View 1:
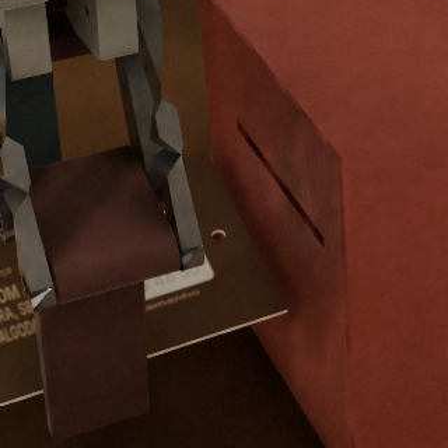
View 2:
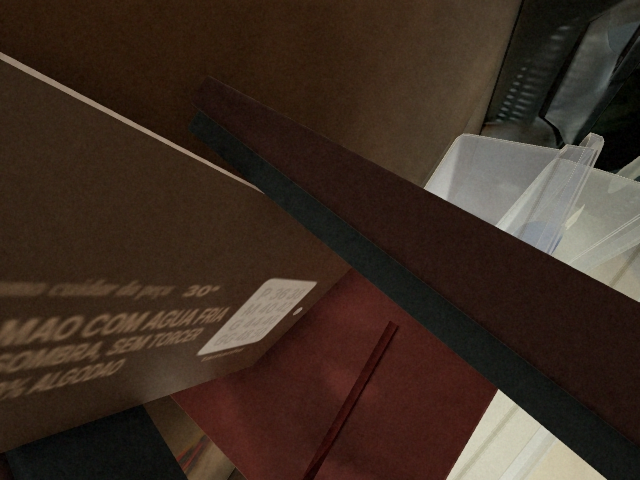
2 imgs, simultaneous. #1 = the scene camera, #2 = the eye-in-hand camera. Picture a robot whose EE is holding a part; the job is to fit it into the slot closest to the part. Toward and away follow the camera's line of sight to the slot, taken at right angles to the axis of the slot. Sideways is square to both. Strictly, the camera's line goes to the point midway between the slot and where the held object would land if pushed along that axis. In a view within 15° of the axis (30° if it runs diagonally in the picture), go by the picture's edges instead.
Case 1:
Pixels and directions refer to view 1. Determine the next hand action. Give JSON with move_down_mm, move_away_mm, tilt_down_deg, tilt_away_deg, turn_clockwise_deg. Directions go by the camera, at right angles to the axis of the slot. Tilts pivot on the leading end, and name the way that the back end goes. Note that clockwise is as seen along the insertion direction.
{"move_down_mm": -8.4, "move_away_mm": -26.6, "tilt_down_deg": -2, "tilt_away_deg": 0, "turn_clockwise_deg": -17}

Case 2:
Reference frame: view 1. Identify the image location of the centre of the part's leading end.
(245, 228)

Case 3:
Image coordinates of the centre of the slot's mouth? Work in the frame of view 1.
(278, 180)

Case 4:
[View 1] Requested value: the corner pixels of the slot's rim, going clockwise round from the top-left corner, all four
(237, 118), (323, 237), (324, 248), (237, 129)

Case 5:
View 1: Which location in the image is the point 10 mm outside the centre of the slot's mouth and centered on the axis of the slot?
(234, 192)

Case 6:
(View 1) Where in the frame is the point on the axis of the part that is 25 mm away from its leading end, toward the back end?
(141, 260)

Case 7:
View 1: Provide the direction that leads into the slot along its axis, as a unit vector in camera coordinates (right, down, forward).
[0.90, -0.23, 0.37]

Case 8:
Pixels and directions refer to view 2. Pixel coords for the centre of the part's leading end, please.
(307, 308)

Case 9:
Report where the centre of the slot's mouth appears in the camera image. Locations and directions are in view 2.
(347, 407)

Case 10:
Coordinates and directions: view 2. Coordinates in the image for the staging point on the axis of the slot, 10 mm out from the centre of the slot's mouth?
(335, 420)

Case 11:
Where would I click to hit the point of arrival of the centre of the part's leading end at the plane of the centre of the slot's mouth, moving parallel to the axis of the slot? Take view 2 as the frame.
(311, 308)

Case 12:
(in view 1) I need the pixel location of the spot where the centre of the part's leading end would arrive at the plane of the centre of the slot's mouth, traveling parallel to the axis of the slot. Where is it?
(258, 224)

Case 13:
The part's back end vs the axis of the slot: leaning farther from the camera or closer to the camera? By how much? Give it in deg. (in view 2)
1° farther
